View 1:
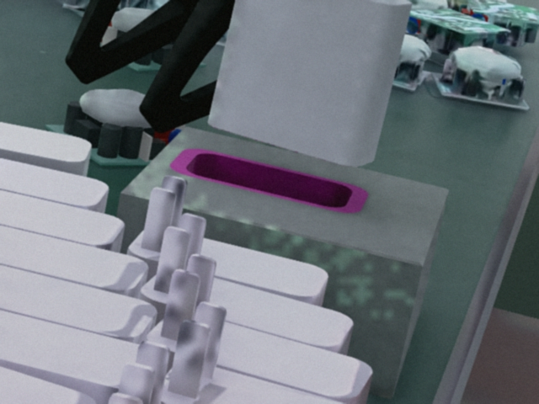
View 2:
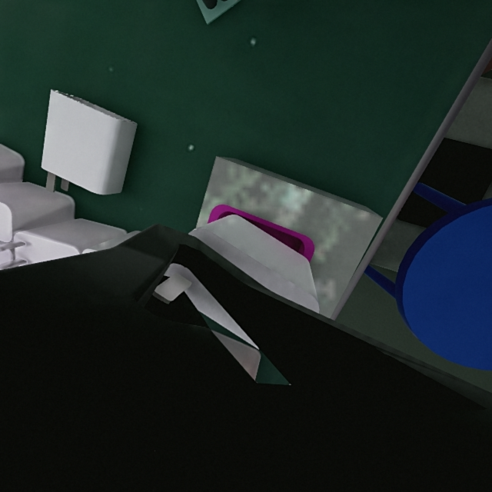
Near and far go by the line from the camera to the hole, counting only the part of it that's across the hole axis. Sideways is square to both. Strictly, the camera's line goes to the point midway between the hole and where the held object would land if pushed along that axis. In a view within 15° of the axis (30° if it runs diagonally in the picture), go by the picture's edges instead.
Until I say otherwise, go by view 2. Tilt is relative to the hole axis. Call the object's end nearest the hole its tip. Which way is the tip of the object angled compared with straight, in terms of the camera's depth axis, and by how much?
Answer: Away from the camera, 5°

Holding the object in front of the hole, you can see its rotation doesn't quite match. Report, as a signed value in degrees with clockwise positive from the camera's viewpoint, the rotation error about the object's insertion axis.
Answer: +11 degrees

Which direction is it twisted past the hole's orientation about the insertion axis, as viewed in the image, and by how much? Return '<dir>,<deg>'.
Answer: clockwise,11

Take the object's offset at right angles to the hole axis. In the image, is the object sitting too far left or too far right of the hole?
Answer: Right

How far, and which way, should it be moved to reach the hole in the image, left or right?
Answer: 4.1 mm left
